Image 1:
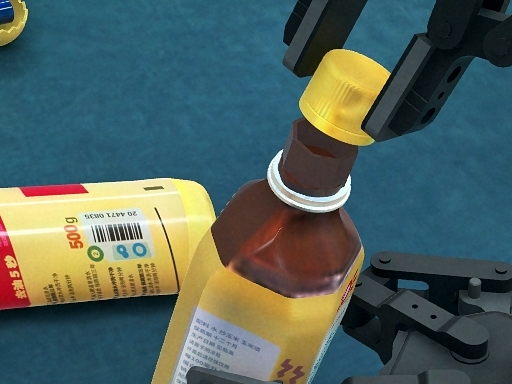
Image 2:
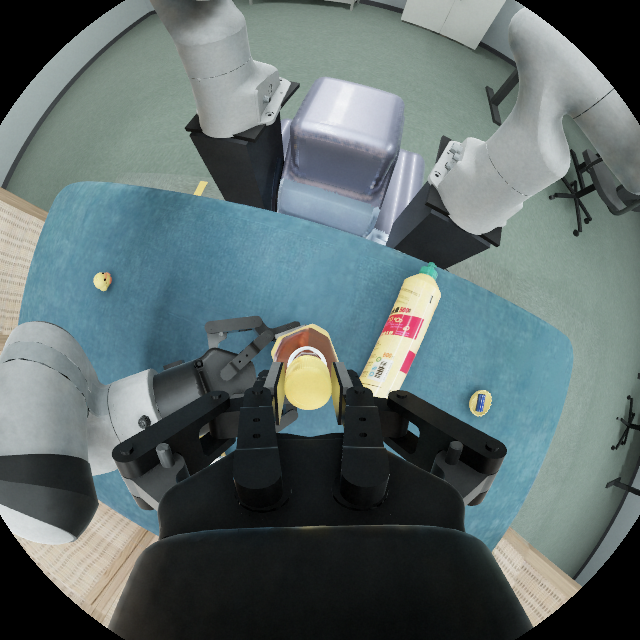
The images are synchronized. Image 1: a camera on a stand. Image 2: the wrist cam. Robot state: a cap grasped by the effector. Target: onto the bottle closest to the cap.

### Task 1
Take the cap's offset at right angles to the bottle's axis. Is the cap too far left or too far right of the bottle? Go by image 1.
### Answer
right
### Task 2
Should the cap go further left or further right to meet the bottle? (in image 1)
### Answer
left
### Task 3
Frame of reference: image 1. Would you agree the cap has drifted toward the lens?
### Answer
No
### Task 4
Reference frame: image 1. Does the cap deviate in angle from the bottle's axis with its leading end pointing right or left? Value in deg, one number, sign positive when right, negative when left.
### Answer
-7
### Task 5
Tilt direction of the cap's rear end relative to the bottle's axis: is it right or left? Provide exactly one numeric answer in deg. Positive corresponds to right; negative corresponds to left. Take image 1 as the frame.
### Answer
7
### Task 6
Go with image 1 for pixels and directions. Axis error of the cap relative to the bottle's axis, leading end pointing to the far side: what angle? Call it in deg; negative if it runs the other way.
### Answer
-14
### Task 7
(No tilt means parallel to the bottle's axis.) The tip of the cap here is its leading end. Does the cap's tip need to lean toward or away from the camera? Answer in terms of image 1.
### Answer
It needs to lean away from the camera.
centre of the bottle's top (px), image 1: [326, 136]
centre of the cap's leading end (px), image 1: [335, 119]
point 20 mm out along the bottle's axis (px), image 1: [343, 91]
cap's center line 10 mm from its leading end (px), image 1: [349, 94]
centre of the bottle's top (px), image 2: [307, 371]
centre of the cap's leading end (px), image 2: [308, 376]
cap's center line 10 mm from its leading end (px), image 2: [308, 382]
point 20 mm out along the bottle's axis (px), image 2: [308, 375]
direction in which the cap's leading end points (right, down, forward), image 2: [-0.06, -0.21, 0.97]
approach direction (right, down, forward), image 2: [-0.06, 0.05, 1.00]
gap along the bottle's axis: 6.7 mm
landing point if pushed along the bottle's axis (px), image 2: [308, 374]
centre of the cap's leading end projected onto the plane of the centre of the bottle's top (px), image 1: [330, 133]
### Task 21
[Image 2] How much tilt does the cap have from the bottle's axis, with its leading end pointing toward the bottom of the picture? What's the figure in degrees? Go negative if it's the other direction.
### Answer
-15
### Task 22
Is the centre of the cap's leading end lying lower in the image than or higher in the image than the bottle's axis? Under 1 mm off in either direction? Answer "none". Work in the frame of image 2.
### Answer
lower
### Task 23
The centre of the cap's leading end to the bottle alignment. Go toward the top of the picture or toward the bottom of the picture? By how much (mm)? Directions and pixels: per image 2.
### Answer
2.5 mm up
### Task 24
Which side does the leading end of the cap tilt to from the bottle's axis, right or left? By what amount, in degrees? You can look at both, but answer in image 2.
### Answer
0°
